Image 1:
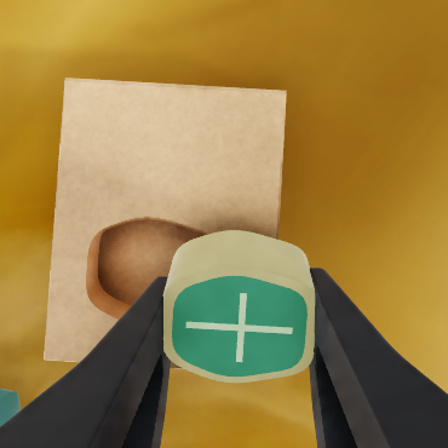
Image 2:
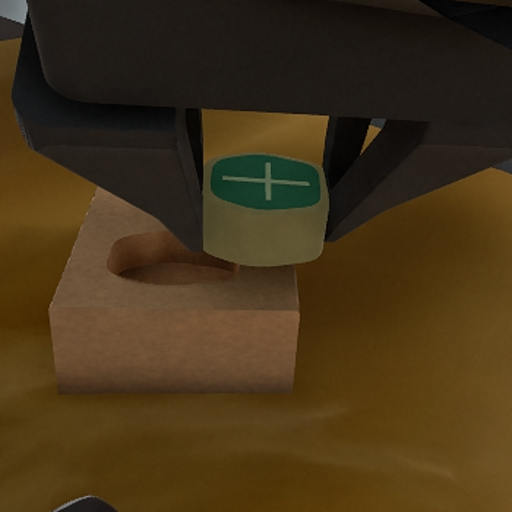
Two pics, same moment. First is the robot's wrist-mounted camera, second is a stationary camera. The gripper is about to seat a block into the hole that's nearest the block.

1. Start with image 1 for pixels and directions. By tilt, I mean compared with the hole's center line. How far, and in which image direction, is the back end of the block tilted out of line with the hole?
3° to the right
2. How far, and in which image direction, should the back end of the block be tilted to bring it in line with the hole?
3° to the left
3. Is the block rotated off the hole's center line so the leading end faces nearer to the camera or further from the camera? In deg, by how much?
11° nearer
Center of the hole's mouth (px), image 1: x=151, y=271
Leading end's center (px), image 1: x=239, y=283
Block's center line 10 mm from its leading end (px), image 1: x=239, y=309
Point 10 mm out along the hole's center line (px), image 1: x=143, y=285
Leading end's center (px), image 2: x=261, y=232
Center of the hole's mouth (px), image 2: x=175, y=256
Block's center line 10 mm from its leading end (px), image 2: x=264, y=201
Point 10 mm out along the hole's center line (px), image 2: x=175, y=221
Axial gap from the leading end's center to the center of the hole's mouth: 7.5 mm
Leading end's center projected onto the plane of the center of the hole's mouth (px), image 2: x=260, y=257
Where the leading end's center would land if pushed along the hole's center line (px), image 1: x=239, y=273
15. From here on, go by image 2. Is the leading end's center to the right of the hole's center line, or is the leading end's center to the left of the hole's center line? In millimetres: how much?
20.5 mm right
